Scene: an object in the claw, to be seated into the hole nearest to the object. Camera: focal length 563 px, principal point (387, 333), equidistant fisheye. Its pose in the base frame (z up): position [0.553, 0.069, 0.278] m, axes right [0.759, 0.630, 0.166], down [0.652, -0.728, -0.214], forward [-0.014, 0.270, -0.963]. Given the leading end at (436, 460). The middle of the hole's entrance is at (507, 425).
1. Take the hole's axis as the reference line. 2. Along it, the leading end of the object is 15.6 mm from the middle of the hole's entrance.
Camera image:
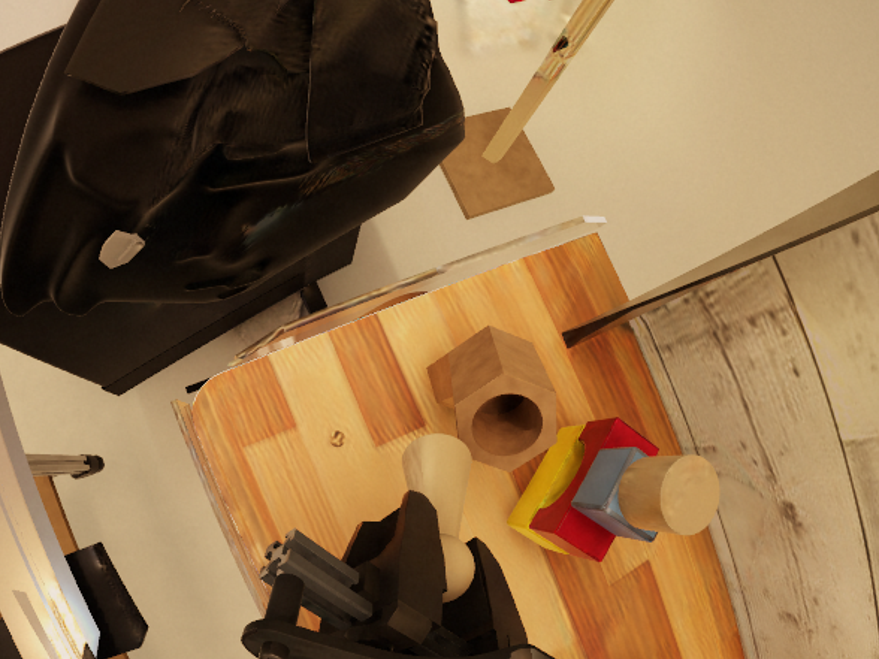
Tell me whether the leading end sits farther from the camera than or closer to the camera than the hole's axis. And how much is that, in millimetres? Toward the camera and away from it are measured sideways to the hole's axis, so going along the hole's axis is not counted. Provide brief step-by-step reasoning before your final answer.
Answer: Leading end at (436, 460), hole at (507, 425)
Gap along the axis ≈ 15.6 mm
Pushed straight in, it lands at (435, 437)
Its miss has a component of 0.6 px farther from the camera
Scale that way ≈ 2.29 px/mm
Offset = 0.6 / 2.29 = 0.3 mm
Answer: 0.3 mm farther
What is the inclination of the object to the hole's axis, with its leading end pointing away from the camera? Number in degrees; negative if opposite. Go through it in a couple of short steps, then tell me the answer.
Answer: If it were straight, the object would be seen about 34° from end-on
It's seen about 39° from end-on
Its back end leans 39 - 34 = 5° farther from the camera, so its leading end points closer to the camera
Answer: -5
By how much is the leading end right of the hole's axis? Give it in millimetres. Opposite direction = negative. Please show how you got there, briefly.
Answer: Leading end at (436, 460), hole at (507, 425)
Gap along the axis ≈ 15.6 mm
Pushed straight in, it lands at (435, 437)
Its miss has a component of 72.6 px left
Scale that way ≈ 2.69 px/mm
Offset = 72.6 / 2.69 = 27.0 mm
Answer: -27.0
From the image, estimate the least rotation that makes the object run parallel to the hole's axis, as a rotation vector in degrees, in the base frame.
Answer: [-4, -3, -1]
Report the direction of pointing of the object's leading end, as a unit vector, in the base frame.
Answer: [-0.25, 0.60, -0.76]
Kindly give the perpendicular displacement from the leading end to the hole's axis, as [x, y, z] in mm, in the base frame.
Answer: [17.1, 19.0, 8.6]
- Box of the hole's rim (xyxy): [471, 393, 542, 455]
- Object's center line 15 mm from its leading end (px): (437, 489)
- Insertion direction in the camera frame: [0.06, -0.36, 0.93]
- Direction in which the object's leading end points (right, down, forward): [0.06, -0.43, 0.90]
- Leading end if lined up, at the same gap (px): (513, 448)
